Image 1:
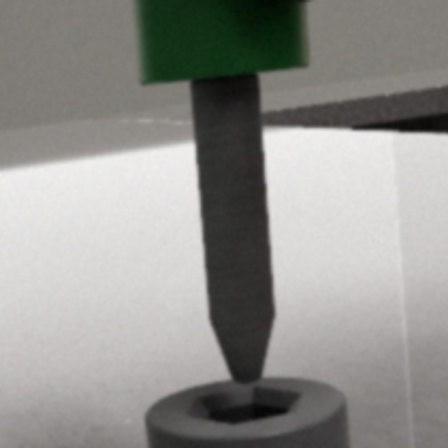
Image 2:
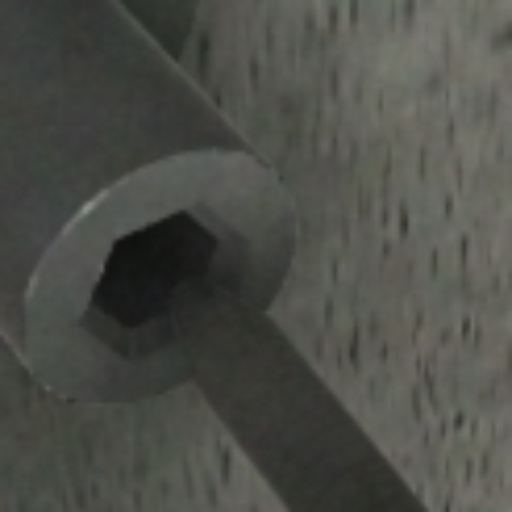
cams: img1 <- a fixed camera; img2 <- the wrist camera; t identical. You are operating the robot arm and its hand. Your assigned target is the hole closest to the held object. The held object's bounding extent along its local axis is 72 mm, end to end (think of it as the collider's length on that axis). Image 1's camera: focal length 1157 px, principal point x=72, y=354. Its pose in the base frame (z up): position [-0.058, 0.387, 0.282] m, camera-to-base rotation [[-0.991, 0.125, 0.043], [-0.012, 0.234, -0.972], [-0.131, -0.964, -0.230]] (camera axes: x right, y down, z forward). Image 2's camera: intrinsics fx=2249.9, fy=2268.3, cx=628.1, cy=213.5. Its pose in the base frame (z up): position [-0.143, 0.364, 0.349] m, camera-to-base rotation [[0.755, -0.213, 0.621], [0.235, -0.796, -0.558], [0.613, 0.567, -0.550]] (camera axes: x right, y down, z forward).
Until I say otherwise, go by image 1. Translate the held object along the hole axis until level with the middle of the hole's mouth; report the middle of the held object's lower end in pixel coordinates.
x=249, y=408
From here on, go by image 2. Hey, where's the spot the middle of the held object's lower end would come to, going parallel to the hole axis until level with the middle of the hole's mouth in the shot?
x=163, y=265
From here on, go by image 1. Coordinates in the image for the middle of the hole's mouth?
x=243, y=404
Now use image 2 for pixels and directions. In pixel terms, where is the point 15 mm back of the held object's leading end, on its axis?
x=296, y=433
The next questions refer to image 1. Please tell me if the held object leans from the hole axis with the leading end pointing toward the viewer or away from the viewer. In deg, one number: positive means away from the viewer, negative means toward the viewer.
-1
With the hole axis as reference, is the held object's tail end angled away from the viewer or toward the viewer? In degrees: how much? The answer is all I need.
Away, 1°
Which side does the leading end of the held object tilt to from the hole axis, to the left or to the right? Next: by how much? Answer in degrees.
Left, 1°
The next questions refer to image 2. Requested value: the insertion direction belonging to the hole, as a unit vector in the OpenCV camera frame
[-0.61, -0.57, 0.55]
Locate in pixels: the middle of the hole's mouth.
x=165, y=283
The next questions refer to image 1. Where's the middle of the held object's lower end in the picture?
x=246, y=380
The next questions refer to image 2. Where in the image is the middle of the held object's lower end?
x=186, y=292
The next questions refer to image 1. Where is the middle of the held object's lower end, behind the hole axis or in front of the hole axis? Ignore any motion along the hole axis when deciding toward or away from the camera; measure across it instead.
In front
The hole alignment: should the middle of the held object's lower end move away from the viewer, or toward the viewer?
Away
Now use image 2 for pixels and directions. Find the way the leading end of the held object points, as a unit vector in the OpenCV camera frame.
[-0.59, -0.59, 0.55]
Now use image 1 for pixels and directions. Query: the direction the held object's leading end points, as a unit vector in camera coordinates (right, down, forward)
[0.10, 0.97, 0.21]
